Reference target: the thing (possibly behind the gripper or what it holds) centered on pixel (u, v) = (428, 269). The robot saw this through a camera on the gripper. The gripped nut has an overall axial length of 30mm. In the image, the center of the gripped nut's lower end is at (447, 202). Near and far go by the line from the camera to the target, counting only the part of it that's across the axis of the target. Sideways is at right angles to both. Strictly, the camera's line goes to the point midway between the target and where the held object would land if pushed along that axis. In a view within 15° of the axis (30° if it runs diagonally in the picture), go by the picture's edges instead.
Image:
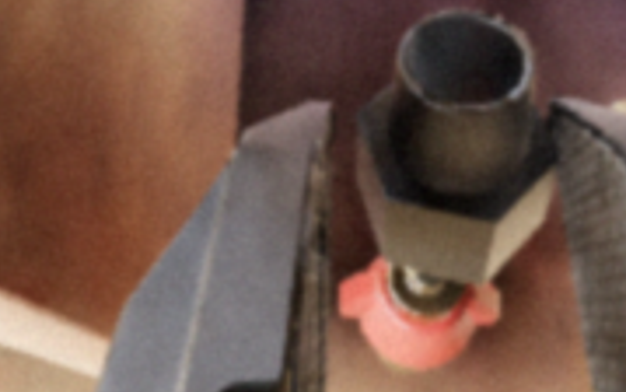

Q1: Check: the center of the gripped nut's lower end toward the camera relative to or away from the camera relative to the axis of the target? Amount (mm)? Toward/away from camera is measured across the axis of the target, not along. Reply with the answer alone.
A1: Away, 8.4 mm
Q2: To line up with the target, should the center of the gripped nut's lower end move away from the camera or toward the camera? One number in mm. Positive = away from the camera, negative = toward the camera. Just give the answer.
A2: -8.4
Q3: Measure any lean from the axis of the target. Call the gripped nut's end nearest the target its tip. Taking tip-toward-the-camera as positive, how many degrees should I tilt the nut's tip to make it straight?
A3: -11 degrees
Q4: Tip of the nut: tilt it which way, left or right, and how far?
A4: 5° to the left
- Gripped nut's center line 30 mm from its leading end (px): (466, 57)
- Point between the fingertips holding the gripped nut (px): (454, 87)
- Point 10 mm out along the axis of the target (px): (435, 249)
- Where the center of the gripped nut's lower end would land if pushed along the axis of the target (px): (444, 211)
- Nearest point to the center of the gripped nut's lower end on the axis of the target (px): (430, 262)
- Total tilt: 12°
